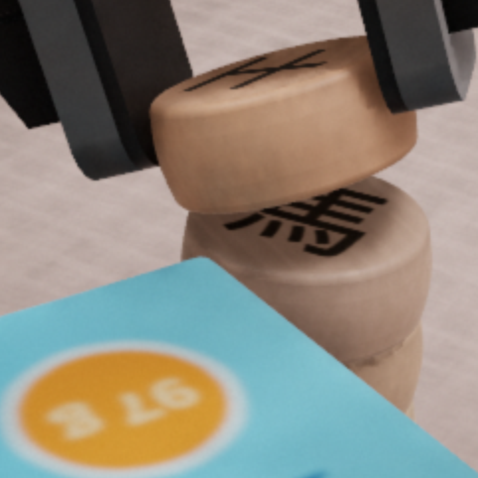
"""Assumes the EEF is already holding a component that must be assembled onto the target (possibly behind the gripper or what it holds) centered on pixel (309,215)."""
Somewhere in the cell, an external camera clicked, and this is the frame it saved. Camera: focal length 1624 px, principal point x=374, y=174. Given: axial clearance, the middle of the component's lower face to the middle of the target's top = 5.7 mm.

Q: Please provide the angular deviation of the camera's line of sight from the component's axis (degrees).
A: 77
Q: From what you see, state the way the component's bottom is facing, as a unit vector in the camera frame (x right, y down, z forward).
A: [0.25, 0.94, 0.23]
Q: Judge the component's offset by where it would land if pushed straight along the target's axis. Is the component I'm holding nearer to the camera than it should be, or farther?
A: It's nearer than it should be.
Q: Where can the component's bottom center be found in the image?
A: x=298, y=172
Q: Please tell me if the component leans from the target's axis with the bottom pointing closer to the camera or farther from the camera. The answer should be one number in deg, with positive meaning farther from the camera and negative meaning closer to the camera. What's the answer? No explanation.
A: -13
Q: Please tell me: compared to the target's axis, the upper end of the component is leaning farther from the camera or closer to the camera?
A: Farther
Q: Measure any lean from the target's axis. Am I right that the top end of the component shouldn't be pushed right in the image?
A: No
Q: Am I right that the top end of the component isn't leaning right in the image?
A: Yes
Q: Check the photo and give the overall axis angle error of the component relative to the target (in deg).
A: 21
